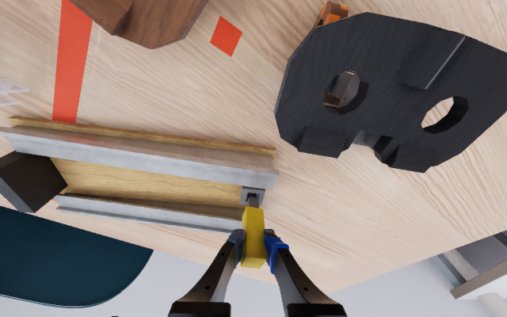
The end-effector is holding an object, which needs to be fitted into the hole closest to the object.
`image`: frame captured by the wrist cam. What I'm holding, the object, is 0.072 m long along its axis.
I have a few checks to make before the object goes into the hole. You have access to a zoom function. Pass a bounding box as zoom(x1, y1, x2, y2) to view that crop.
zoom(210, 160, 310, 260)
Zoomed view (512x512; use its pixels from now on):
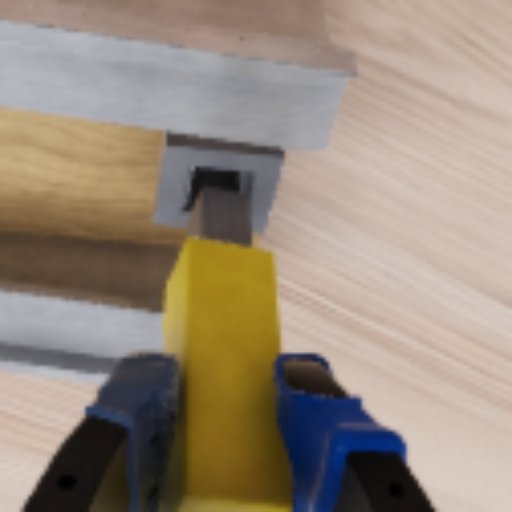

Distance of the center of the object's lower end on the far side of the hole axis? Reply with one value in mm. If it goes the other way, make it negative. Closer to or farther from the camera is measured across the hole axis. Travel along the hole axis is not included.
0.2

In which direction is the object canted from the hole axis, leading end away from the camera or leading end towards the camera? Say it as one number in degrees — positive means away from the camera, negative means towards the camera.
-0.1

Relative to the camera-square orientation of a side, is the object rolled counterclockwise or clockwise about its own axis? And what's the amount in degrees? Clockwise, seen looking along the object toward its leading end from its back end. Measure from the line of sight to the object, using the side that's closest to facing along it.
Can't tell exactly from this view: somewhere between 24.0° clockwise and 5.0° counterclockwise. A closer look or another angle would help.

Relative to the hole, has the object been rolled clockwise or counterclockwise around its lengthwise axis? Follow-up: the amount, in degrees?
Unclear from this view: probably between 31.0° clockwise and 2.0° clockwise. I'd look again from closer, or from another side.

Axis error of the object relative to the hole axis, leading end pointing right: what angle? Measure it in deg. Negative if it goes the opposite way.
-0.5

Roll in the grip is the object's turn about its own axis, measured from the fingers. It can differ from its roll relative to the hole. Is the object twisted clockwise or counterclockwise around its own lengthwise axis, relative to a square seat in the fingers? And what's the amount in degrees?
Unclear from this view: somewhere between 22.0° clockwise and 7.0° counterclockwise. I'd look again from closer, or from another side.

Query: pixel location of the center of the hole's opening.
[217, 192]

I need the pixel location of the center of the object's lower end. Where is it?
[218, 202]

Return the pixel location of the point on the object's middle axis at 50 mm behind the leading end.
[222, 406]

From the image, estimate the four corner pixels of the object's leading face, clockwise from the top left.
[202, 183], [246, 191], [233, 220], [190, 212]

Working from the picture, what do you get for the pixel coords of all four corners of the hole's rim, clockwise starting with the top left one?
[190, 167], [253, 173], [243, 215], [182, 210]

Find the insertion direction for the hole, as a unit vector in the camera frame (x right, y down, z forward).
[-0.01, -0.59, 0.81]

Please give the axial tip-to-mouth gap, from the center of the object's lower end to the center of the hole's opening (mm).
2.8 mm

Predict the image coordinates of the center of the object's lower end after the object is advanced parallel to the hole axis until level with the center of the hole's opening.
[218, 192]
